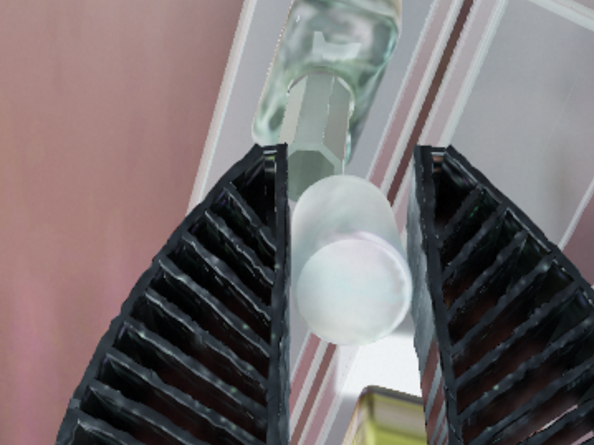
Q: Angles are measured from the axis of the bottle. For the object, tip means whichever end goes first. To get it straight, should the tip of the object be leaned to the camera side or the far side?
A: Lean it 17° to the camera side.
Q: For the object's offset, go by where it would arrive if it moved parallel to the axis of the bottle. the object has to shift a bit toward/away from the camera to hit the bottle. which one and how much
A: toward, 4 mm
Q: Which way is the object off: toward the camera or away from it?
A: Away from the camera, 4 mm.
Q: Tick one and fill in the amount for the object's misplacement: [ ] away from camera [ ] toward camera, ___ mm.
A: Away from camera, 4 mm
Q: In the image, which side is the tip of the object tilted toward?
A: Left
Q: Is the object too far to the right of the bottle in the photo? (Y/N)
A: Y
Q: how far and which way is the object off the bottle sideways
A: 7 mm right
